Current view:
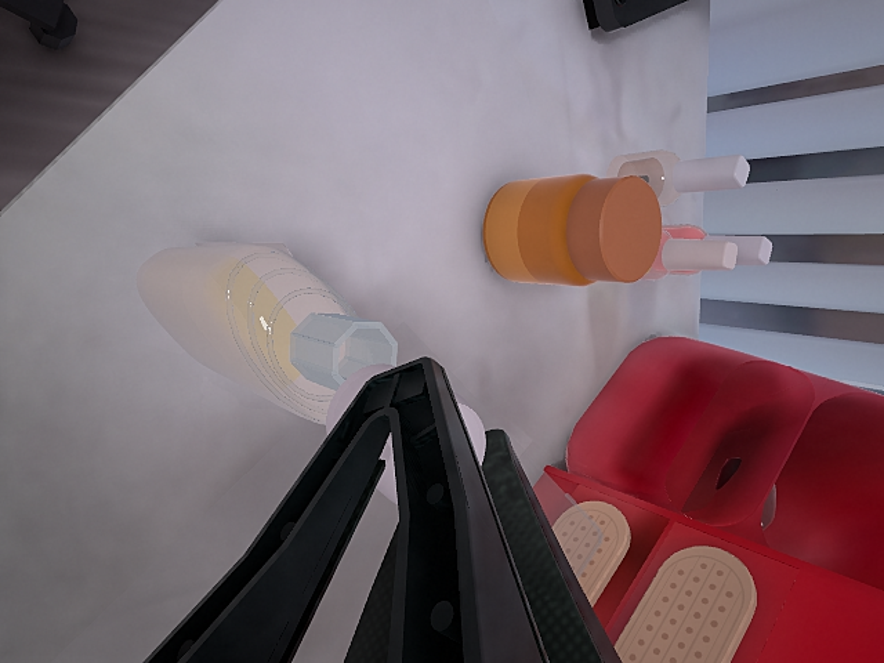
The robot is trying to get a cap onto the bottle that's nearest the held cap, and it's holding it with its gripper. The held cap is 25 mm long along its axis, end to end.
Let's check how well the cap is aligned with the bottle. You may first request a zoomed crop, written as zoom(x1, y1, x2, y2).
zoom(200, 220, 530, 550)
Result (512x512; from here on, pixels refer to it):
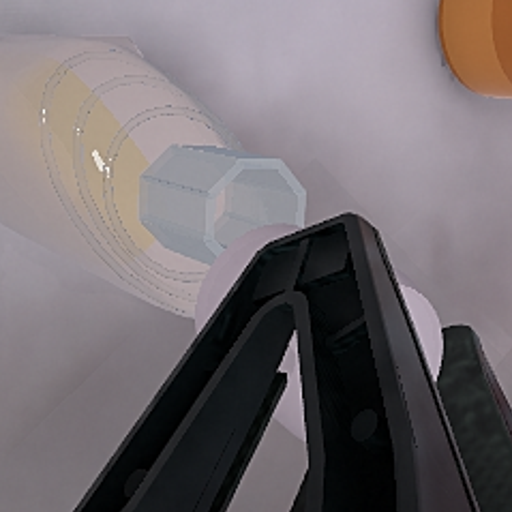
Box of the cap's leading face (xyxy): [195, 223, 338, 381]
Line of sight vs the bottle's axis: 33 degrees
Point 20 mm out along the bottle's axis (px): [346, 241]
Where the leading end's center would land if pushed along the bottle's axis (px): [241, 291]

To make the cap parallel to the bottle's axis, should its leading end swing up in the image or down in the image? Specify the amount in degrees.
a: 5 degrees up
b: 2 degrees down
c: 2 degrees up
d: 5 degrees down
d

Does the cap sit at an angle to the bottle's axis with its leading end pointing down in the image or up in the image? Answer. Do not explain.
Up

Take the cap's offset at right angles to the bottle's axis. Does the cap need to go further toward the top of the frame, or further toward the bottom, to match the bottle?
Further toward the top

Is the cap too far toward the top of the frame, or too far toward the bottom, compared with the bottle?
Too far toward the bottom
